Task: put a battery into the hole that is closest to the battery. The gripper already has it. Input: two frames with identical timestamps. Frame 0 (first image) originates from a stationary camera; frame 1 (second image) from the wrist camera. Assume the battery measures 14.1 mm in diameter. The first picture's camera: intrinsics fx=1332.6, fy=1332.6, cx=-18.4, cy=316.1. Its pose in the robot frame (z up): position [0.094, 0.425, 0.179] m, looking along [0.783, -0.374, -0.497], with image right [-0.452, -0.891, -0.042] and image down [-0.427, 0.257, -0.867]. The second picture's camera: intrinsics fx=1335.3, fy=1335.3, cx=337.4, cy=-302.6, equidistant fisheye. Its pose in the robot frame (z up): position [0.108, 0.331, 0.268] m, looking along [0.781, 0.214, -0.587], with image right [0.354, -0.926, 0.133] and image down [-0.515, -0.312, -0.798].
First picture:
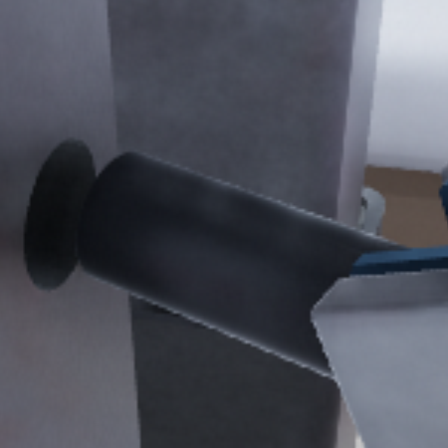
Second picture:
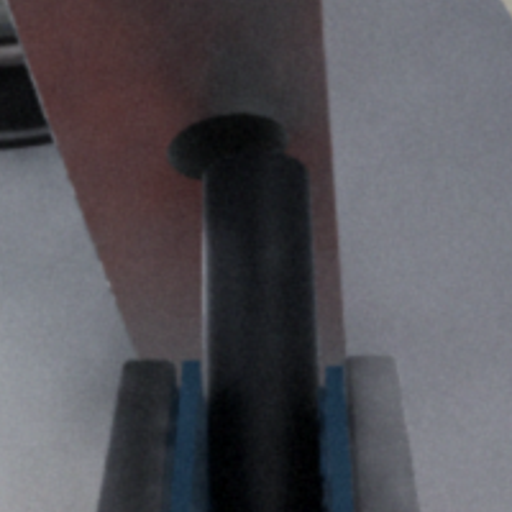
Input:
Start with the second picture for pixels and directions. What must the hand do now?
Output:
Tilt the battery's rear end 8° right and 4° toward the camera, pivoting on its leading end. Move the battery 3.3 mm left. Then guide it straight in.

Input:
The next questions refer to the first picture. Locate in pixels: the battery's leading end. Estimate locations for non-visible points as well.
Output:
(100, 208)

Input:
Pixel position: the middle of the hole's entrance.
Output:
(61, 215)

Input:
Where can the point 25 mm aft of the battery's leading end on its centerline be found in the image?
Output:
(313, 291)

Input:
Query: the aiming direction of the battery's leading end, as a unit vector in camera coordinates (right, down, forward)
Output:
[-0.79, -0.36, 0.50]

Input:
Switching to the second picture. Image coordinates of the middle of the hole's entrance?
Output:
(227, 148)

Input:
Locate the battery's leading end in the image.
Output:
(256, 164)

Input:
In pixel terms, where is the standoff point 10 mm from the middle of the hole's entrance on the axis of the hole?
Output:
(239, 211)

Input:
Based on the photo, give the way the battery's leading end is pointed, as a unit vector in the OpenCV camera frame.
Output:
[-0.06, -0.67, 0.74]

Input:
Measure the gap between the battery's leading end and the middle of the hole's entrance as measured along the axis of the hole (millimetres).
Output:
2.9 mm

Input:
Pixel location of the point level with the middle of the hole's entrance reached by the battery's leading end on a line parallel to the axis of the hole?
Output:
(252, 147)

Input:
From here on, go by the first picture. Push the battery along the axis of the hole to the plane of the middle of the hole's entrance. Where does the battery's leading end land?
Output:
(76, 203)

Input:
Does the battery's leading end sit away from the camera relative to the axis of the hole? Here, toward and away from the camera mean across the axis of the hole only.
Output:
yes

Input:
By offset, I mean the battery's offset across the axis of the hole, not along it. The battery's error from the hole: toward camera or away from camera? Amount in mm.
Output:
Away from camera, 3.0 mm.
